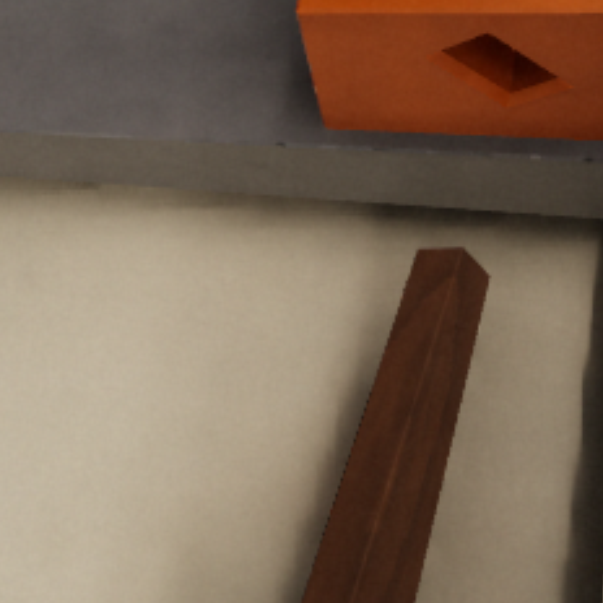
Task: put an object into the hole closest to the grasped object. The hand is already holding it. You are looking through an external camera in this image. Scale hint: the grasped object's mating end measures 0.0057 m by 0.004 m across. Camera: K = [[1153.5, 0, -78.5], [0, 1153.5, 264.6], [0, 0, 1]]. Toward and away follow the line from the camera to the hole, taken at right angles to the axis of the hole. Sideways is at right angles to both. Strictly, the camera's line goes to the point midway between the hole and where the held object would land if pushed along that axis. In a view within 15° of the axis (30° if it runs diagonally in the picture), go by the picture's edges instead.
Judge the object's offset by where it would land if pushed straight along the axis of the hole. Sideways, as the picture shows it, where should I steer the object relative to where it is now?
Further right
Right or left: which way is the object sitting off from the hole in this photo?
left
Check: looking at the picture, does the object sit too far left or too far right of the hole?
Too far left
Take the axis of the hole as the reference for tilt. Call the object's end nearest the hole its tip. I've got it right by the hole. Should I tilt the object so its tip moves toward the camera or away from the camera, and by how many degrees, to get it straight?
Tip toward the camera, 4.4°
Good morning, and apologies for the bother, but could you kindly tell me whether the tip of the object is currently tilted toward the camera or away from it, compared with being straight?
Away
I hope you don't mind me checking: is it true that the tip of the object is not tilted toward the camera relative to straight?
Yes
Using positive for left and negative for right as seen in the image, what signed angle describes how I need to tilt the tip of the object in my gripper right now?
6.9°
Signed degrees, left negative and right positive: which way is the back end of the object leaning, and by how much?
-6.9°
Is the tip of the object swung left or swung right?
It's swung right.
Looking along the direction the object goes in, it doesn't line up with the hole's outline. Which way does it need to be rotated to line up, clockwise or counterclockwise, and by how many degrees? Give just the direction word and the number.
counterclockwise 13.2
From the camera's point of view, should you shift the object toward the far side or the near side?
The near side
